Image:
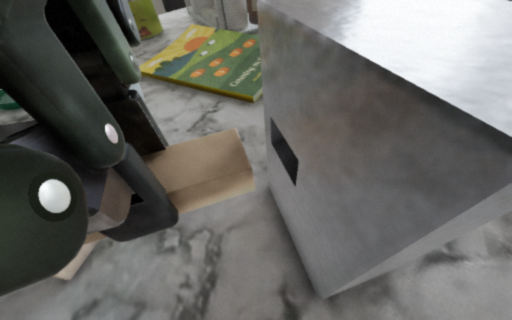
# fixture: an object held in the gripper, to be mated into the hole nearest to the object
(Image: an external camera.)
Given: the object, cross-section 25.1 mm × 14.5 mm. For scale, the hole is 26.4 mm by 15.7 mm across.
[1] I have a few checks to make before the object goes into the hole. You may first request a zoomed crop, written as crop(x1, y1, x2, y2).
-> crop(110, 60, 300, 250)
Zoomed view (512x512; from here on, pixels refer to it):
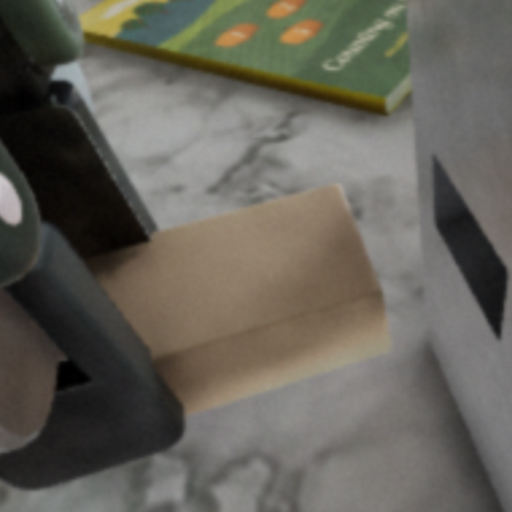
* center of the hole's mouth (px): (464, 243)
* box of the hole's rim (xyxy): [432, 150, 508, 343]
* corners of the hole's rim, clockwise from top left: (432, 150), (508, 272), (499, 343), (434, 223)
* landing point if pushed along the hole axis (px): (451, 238)
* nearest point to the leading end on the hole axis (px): (372, 270)
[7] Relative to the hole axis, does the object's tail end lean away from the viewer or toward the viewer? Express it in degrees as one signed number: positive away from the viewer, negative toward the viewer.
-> 0
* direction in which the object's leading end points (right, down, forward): [0.95, -0.28, 0.13]
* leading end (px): (366, 263)
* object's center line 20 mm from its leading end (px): (239, 300)
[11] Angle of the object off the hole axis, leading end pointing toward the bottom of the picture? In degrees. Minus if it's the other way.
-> 0
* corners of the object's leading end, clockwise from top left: (339, 179), (383, 292), (394, 352), (353, 241)
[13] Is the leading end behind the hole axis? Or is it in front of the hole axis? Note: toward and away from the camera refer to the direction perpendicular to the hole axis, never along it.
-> behind
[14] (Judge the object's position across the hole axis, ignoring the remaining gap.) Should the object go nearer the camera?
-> Yes
